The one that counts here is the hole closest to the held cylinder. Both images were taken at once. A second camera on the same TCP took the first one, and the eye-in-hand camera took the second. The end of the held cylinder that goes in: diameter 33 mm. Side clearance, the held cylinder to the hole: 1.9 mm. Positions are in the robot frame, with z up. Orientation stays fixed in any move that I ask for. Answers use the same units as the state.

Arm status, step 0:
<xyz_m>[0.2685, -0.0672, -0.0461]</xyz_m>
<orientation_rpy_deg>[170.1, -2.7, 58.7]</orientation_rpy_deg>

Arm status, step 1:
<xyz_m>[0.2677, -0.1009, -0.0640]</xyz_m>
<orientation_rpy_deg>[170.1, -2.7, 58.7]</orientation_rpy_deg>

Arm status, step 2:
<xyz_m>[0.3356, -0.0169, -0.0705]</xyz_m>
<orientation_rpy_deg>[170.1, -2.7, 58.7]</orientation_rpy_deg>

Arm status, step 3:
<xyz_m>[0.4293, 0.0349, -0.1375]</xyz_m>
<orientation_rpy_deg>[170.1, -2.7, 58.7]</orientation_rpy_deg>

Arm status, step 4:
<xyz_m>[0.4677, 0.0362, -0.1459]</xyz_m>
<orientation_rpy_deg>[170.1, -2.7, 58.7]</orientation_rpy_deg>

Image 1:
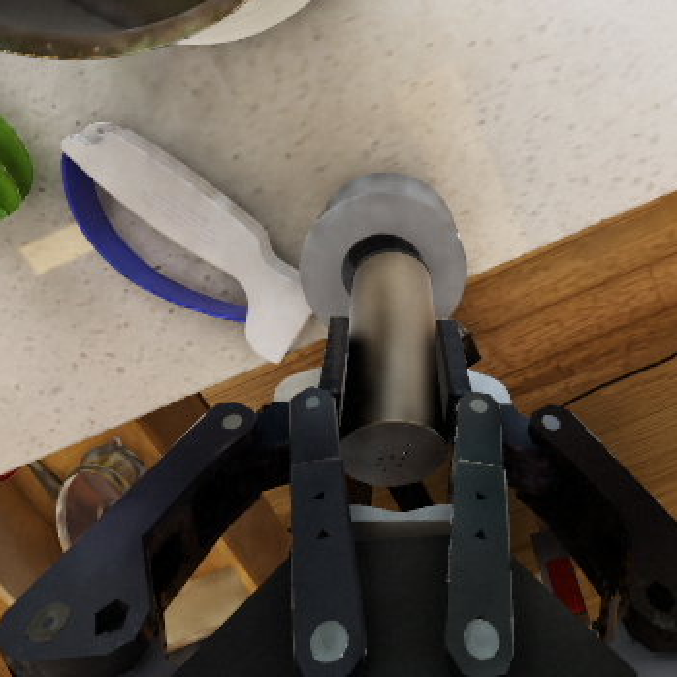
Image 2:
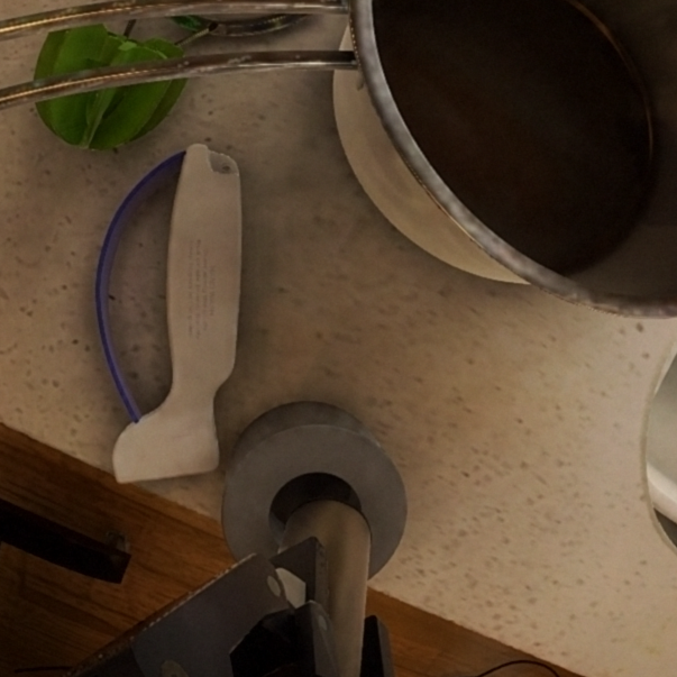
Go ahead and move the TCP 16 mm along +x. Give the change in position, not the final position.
[0.0160, 0.0000, 0.0000]
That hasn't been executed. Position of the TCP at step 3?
[0.4293, 0.0349, -0.1375]
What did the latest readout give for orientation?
[170.1, -2.7, 58.7]
